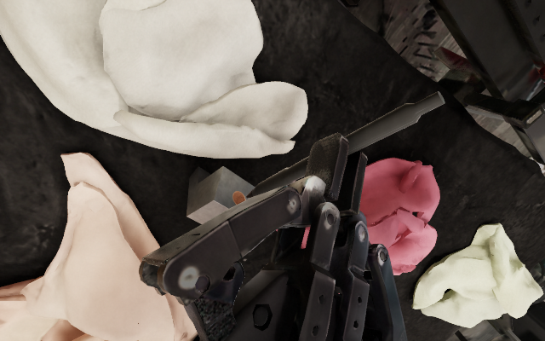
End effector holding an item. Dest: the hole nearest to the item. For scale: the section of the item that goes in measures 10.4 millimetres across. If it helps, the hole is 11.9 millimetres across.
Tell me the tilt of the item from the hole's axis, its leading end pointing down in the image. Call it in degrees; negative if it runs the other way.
-1
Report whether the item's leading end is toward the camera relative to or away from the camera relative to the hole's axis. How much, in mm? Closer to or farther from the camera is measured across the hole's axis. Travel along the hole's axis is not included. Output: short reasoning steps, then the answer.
Leading end at (247, 197), hole at (239, 198)
Gap along the axis ≈ 8.4 mm
Pushed straight in, it lands at (240, 200)
Its miss has a component of 0.3 px away from the camera
Scale that way ≈ 0.88 px/mm
Offset = 0.3 / 0.88 = 0.3 mm
Answer: Away, 0.3 mm
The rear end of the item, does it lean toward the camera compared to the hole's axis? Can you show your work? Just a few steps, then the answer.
If it were straight, the item would be seen about 47° from end-on
It's seen about 40° from end-on
Its rear end leans 47 - 40 = 7° toward the camera, so its leading end points away from the camera
Answer: Yes
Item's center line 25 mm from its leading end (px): (267, 186)
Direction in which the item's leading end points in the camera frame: [-0.63, 0.36, 0.68]
